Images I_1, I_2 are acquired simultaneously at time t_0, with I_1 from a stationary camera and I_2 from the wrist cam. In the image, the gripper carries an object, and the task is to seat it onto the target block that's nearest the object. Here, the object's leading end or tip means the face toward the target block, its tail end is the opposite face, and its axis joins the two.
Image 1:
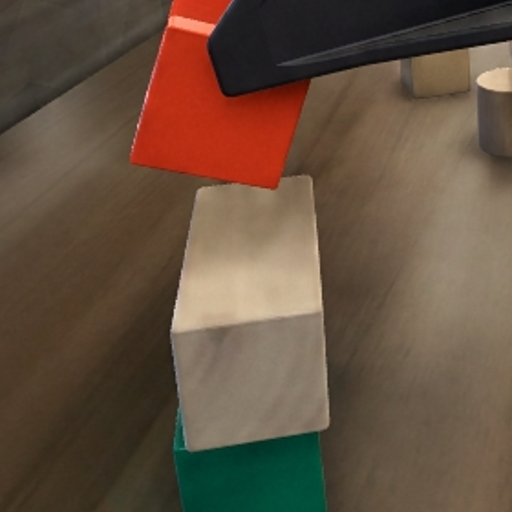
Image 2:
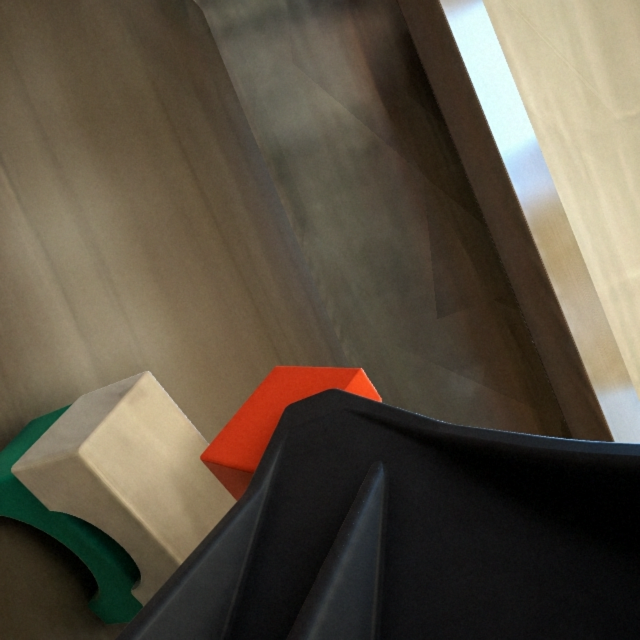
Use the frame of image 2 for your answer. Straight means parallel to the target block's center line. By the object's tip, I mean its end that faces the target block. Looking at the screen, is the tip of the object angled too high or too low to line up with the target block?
Too high
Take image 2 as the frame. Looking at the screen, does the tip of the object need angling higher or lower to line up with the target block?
Lower
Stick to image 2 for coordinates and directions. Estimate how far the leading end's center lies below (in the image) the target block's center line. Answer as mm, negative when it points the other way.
5.2
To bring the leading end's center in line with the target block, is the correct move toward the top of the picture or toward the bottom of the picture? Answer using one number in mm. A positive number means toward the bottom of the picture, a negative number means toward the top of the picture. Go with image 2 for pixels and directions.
-5.2
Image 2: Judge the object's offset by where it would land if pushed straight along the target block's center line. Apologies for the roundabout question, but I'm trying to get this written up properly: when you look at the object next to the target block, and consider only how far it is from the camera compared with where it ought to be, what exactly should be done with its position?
Move it closer to the camera
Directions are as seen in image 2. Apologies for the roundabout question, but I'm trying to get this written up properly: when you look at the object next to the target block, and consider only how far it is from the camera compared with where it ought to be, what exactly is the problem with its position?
It's too far from the camera
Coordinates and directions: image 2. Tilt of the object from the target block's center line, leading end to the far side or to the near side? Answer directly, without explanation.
far side
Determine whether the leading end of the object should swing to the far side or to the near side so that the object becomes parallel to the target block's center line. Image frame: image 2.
near side
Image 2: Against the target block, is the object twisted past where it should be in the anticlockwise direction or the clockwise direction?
anticlockwise
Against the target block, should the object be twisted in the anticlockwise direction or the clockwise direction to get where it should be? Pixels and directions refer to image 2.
clockwise
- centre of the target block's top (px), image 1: (251, 239)
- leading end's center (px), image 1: (206, 127)
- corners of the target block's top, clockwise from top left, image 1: (195, 186), (312, 172), (323, 308), (166, 332)
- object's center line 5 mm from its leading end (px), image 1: (212, 107)
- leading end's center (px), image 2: (306, 492)
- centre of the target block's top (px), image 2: (195, 495)
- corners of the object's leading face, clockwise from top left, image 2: (276, 363), (389, 519), (334, 615), (197, 458)
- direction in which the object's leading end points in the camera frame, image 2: [-0.68, 0.06, 0.73]
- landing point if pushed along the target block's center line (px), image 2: (237, 507)
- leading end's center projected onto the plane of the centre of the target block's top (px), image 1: (219, 215)
